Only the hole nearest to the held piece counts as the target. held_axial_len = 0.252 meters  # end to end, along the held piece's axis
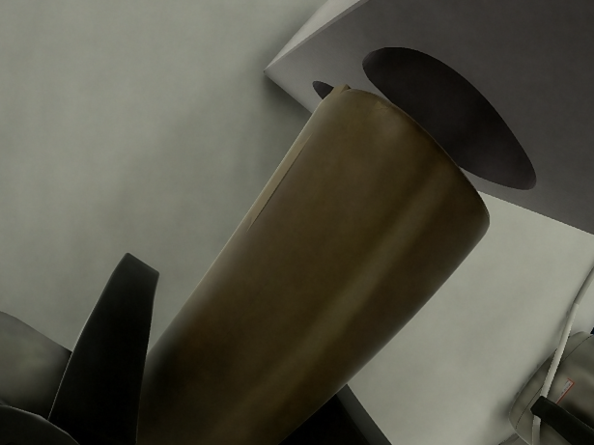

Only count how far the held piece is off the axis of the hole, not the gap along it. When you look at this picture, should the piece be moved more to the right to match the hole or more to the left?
right
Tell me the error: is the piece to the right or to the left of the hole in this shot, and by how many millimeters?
To the left, 1.9 millimeters
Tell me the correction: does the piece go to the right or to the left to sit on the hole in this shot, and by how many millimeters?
To the right, 1.9 millimeters
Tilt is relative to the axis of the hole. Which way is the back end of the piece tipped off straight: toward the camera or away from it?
The back end is tipped toward the camera.
